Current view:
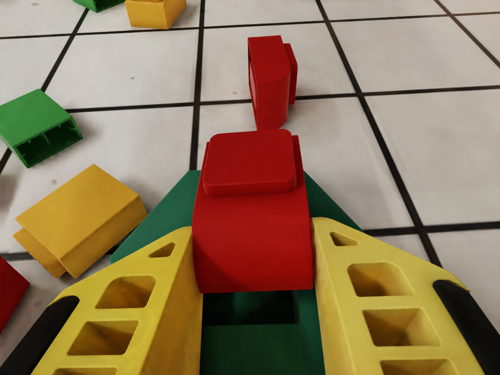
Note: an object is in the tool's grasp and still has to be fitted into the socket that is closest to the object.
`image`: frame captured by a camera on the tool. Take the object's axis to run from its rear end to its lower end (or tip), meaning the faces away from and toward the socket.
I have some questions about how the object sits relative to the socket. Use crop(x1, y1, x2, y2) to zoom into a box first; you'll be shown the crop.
crop(130, 100, 380, 350)
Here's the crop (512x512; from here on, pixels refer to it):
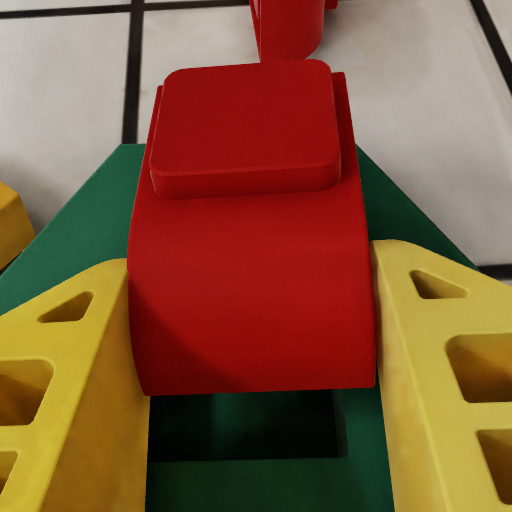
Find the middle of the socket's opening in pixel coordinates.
[236, 314]
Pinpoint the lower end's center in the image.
[259, 261]
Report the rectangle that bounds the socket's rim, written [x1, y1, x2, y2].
[126, 200, 349, 462]
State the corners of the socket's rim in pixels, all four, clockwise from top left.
[149, 205], [321, 200], [349, 457], [126, 462]
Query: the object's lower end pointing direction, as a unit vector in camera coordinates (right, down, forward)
[0.10, 0.75, 0.65]
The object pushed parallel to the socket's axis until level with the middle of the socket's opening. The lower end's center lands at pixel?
[259, 298]
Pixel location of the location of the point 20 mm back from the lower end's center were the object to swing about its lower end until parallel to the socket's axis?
[257, 180]
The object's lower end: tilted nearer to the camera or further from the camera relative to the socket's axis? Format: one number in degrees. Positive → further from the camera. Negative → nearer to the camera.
-8
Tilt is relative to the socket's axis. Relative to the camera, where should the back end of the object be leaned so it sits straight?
Toward the camera
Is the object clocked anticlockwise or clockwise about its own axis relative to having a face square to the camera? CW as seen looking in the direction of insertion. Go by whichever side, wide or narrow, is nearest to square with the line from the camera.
clockwise
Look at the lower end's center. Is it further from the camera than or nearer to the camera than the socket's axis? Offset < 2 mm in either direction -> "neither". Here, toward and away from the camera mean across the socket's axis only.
further
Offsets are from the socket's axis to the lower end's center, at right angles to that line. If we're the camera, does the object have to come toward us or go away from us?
toward us
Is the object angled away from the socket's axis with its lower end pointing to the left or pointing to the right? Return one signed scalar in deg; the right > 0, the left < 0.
4
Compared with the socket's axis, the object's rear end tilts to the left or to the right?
left
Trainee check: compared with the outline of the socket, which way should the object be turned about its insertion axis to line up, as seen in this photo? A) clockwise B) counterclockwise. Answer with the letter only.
B
